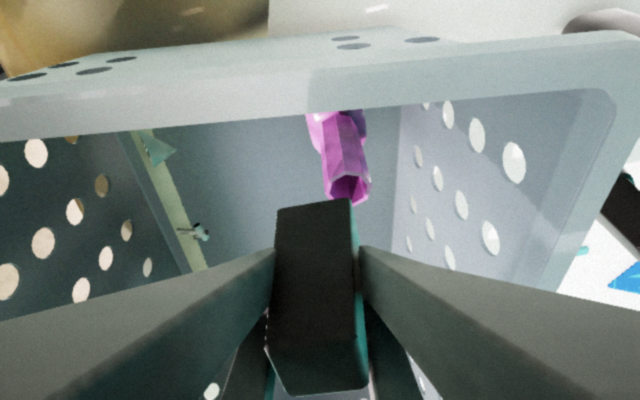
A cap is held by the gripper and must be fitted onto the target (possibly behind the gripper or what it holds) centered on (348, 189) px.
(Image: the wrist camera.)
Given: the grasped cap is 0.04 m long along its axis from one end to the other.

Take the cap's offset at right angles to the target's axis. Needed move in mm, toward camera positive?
-4.4 mm
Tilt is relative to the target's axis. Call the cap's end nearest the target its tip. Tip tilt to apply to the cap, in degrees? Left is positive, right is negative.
+3°
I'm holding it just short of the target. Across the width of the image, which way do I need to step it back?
To the right.
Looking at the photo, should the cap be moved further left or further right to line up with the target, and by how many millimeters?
Further right, 9.6 mm
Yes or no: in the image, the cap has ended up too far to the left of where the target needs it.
Yes
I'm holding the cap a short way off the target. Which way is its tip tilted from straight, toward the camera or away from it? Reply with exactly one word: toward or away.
away
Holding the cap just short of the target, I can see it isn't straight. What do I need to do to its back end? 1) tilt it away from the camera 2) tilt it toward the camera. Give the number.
1
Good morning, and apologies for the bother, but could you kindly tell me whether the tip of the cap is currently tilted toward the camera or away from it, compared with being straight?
Away
